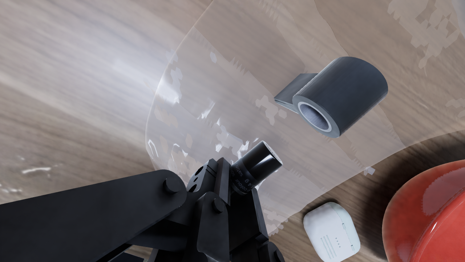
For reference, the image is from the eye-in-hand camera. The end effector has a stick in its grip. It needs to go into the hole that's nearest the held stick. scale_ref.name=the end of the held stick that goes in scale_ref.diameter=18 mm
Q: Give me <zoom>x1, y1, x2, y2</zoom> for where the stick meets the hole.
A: <zoom>220, 100, 370, 250</zoom>
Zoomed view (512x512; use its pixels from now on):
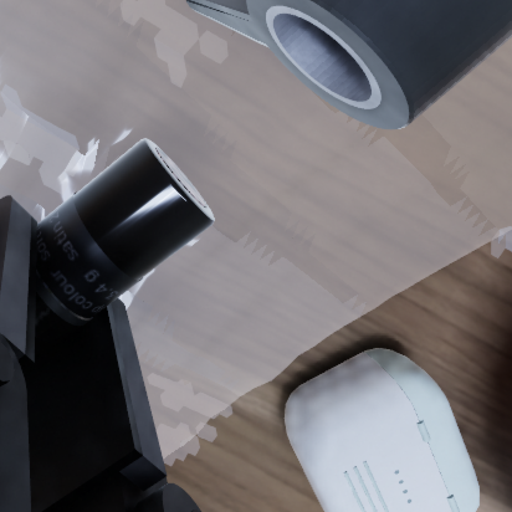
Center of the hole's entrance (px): [319, 57]
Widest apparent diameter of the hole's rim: 125 px
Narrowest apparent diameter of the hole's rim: 43 px
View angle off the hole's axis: 70 deg
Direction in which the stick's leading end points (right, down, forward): [0.73, -0.65, -0.20]
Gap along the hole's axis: 31.0 mm
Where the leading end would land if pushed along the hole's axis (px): [324, 51]

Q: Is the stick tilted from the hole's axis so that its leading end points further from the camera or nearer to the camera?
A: Nearer

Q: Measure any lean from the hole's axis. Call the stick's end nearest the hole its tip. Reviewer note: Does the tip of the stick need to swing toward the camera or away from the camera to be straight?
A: The tip needs to swing 7° away from the camera.

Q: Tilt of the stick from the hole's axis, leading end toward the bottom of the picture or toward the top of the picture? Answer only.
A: Down

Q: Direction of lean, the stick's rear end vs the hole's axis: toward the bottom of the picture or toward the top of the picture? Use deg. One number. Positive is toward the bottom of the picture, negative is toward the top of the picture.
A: -3

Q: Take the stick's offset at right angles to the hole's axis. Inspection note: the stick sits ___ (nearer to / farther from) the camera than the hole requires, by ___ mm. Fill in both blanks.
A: Nearer to, 3.8 mm

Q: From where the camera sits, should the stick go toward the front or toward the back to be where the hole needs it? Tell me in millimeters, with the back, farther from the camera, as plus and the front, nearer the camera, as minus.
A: +3.8 mm

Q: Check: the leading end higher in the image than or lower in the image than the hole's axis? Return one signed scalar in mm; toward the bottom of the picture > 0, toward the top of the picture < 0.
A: -0.2
